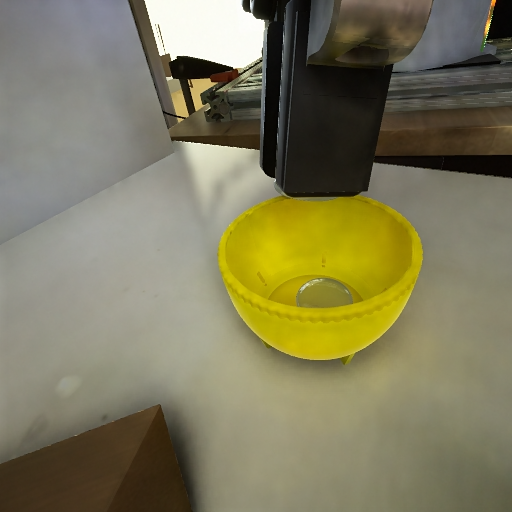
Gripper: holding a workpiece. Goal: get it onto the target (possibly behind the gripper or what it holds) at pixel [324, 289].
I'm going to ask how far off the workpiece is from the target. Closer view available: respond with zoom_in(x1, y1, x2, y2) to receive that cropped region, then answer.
zoom_in(250, 140, 440, 330)
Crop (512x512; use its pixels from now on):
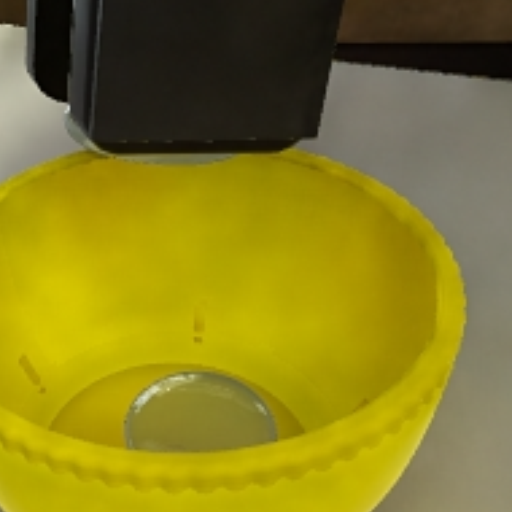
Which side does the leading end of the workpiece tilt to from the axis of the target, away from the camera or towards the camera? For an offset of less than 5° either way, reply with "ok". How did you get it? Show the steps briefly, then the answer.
If it were straight, the workpiece would be seen about 61° from end-on
It's seen about 74° from end-on
Its tail end leans 74 - 61 = 13° away from the camera, so its leading end points towards the camera
Answer: Towards
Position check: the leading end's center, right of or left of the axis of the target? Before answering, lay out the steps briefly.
Leading end at [157, 144], target at [200, 404]
Gap along the axis ≈ 36.2 mm
Pushed straight on, it lands at [162, 383]
Its miss has a component of 38.2 px left
Scale that way ≈ 7.68 px/mm
Offset = 38.2 / 7.68 = 5.0 mm
Answer: Left
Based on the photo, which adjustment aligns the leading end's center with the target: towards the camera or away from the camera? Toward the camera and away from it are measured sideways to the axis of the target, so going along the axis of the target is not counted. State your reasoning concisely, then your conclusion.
Leading end at [157, 144], target at [200, 404]
Gap along the axis ≈ 36.2 mm
Pushed straight on, it lands at [162, 383]
Its miss has a component of 19.5 px away from the camera
Scale that way ≈ 5.44 px/mm
Offset = 19.5 / 5.44 = 3.6 mm
Answer: Towards
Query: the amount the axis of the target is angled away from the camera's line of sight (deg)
43
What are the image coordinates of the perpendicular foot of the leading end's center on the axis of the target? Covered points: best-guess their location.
[206, 159]
